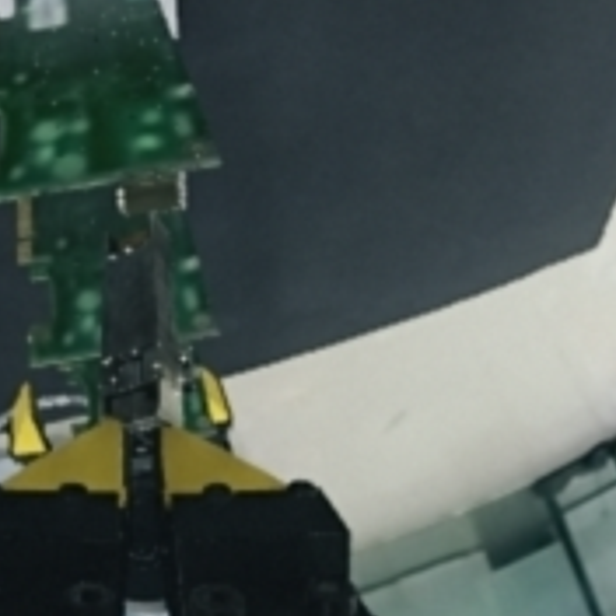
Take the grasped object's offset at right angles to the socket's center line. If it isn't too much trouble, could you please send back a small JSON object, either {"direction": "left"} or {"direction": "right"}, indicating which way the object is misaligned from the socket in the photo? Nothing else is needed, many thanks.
{"direction": "left"}
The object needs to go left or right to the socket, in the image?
Right
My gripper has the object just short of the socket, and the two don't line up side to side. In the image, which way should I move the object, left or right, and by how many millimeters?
Right, 5.1 mm
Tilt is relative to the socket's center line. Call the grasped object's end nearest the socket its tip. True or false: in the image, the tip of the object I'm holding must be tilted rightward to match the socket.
False
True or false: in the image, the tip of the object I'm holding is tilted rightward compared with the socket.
True
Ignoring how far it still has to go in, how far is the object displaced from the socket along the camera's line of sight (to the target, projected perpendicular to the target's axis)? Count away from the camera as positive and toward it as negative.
+5.2 mm
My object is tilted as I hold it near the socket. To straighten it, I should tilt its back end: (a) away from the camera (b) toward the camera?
a
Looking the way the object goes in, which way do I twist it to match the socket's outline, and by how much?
Clockwise, 23.8°
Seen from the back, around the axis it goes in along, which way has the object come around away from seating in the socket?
Counterclockwise
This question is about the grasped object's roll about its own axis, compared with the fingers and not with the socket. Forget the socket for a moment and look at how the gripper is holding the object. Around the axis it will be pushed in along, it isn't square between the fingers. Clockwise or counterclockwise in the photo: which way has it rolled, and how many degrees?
counterclockwise, 31.1 degrees
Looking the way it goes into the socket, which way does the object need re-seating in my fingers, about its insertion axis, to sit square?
Clockwise
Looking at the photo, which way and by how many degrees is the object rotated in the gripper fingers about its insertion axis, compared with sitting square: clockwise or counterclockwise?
counterclockwise, 31.1°
